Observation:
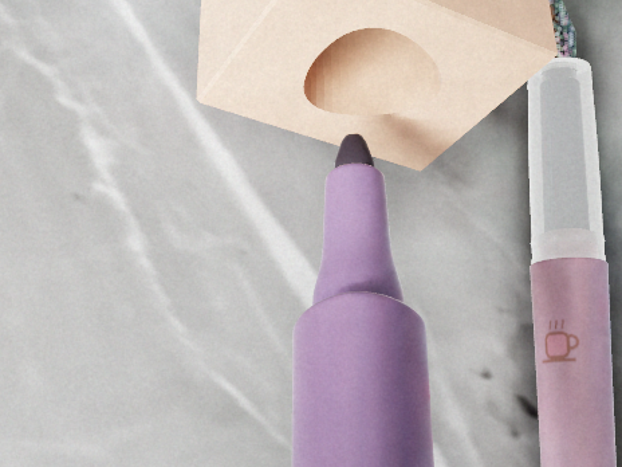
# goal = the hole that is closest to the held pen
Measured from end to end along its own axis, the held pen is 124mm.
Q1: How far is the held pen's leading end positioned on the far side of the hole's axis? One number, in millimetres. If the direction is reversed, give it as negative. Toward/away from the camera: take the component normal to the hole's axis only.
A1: +3.7
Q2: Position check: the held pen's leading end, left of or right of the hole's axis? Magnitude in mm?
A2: 2.6 mm left
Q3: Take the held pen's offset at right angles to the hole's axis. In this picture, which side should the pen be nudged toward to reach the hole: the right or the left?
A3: It should be nudged toward the right.
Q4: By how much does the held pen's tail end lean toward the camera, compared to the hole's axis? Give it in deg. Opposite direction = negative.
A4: 0
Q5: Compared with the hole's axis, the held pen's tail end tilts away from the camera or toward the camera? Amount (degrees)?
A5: 0°
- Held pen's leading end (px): (354, 131)
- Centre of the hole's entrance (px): (372, 77)
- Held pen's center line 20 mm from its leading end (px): (357, 272)
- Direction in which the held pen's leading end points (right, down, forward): [-0.02, -0.88, 0.48]
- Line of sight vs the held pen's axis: 55°
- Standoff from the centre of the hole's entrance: 5.7 mm
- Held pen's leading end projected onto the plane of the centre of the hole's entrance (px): (352, 95)
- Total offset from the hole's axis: 4.5 mm
